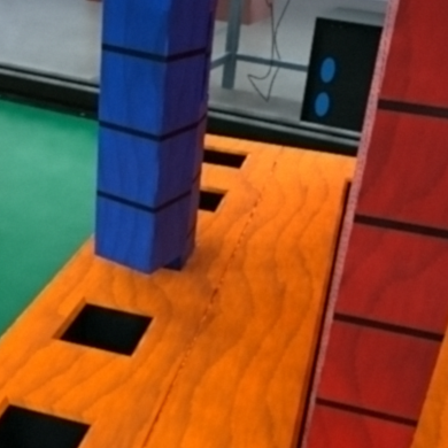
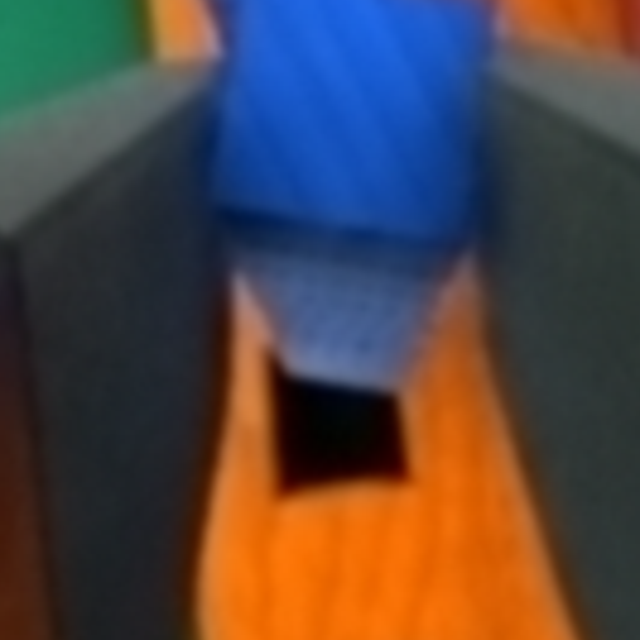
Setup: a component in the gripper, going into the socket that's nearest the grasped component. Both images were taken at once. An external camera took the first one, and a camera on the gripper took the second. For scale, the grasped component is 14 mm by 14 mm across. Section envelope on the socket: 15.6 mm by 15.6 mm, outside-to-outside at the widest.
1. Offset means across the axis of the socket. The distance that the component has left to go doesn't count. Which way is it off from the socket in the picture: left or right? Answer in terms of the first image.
Right
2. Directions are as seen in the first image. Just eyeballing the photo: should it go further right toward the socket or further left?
It should go further left.
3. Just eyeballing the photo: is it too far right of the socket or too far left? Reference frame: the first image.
It's too far right.
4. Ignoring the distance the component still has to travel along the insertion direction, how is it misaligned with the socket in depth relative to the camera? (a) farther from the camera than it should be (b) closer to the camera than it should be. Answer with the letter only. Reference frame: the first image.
a
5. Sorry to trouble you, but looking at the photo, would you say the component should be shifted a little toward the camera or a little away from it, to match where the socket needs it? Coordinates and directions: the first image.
toward
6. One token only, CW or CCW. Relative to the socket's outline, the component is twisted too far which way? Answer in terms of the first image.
CW
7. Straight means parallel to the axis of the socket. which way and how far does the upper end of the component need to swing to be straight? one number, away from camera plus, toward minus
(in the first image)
-2°
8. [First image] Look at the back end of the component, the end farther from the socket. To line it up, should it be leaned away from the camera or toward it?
Toward it
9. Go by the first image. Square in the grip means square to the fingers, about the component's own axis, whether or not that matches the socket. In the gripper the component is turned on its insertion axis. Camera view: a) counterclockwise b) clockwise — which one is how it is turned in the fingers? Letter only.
b
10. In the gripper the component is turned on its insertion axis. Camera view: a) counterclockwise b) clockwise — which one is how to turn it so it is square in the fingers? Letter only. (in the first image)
a
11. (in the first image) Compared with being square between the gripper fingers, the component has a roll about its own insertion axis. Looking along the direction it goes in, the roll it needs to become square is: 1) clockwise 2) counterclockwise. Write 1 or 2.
2
